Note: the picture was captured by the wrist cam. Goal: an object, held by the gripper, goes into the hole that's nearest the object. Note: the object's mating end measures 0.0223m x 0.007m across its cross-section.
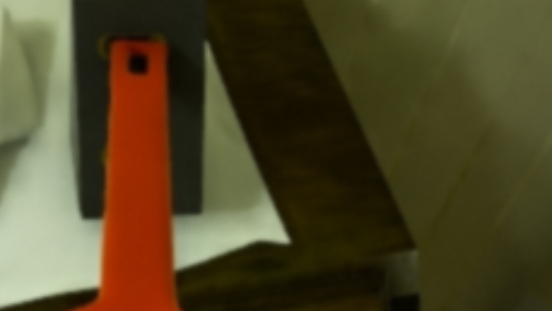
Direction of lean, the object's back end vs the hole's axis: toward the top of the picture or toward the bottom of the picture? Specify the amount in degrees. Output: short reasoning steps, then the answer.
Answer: Leading end at (139, 47)
50 mm back along its center line: (138, 103)
If it were straight, that would be at (150, 80)
The difference has a component of 24.1 px toward the bottom of the picture
At about 2.76 px/mm, that's 24.1 / 2.76 = 8.7 mm
Its back end leans asin(8.7 / 50) = 10° that way, so its leading end points toward the top of the picture
=> Down, 10 degrees
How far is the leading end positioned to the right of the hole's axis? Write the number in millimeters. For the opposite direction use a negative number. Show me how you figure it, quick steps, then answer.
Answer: Leading end at (139, 47), hole at (132, 46)
Gap along the axis ≈ 3.8 mm
Pushed straight in, it lands at (138, 44)
Its miss has a component of 6.7 px to the right
Scale that way ≈ 2.46 px/mm
Offset = 6.7 / 2.46 = 2.7 mm
=> +2.7
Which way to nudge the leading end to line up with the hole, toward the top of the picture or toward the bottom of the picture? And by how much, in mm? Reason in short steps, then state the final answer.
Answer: Leading end at (139, 47), hole at (132, 46)
Gap along the axis ≈ 3.8 mm
Pushed straight in, it lands at (138, 44)
Its miss has a component of 1.3 px toward the top of the picture
Scale that way ≈ 2.5 px/mm
Offset = 1.3 / 2.5 = 0.5 mm
=> Down, 0.5 mm
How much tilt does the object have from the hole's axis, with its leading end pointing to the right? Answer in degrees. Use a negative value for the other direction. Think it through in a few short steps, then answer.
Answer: Leading end at (139, 47)
50 mm back along its center line: (138, 103)
If it were straight, that would be at (150, 80)
The difference has a component of 11.0 px to the left
At about 2.78 px/mm, that's 11.0 / 2.78 = 4.0 mm
Its back end leans asin(4.0 / 50) = 5° that way, so its leading end points to the right
=> +5
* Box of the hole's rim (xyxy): [103, 35, 160, 56]
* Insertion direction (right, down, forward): [-0.05, -0.49, 0.87]
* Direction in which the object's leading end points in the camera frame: [0.03, -0.63, 0.77]
